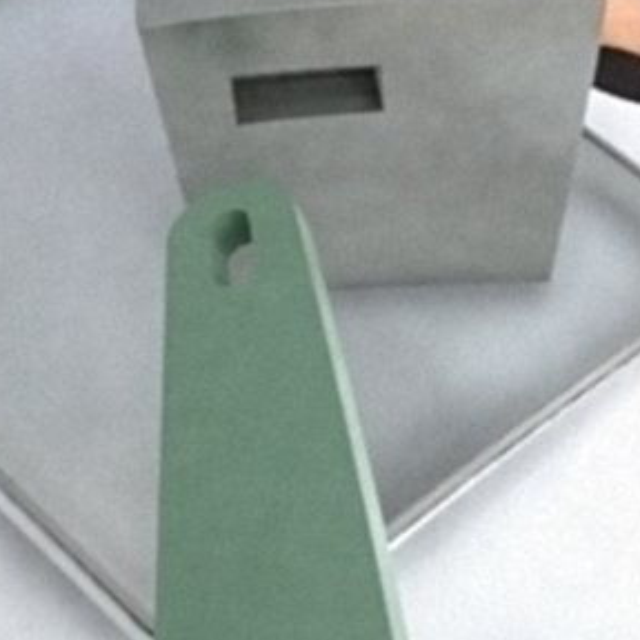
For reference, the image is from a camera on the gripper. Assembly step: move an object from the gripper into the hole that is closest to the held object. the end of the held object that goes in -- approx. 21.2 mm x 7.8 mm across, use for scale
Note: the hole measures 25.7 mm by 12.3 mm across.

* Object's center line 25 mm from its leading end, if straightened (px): (245, 314)

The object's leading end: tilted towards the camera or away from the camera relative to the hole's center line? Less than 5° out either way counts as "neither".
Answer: Away

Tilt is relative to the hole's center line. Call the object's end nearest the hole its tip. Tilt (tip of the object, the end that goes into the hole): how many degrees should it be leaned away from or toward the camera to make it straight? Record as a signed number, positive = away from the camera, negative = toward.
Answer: -12.9°

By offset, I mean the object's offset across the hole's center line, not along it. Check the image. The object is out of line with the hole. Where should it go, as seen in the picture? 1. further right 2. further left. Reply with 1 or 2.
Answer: 1

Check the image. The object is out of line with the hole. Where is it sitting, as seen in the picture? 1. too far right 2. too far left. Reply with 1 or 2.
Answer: 2
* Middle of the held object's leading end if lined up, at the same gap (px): (321, 177)

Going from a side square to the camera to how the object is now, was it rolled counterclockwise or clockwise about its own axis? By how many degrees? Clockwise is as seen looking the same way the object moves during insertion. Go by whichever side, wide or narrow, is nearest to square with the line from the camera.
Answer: 18.6° counterclockwise

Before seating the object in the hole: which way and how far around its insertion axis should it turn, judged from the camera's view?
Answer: clockwise 15.5°

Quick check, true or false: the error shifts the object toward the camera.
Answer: False

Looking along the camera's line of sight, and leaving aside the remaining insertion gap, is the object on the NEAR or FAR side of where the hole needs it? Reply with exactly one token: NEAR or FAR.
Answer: FAR
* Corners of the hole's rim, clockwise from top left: (227, 77), (382, 64), (384, 113), (236, 125)
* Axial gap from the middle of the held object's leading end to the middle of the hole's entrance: 22 mm
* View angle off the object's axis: 33.7°
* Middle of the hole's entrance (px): (307, 94)
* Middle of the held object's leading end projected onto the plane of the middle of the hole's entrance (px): (226, 119)
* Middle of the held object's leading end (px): (234, 202)
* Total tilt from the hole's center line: 13.0°
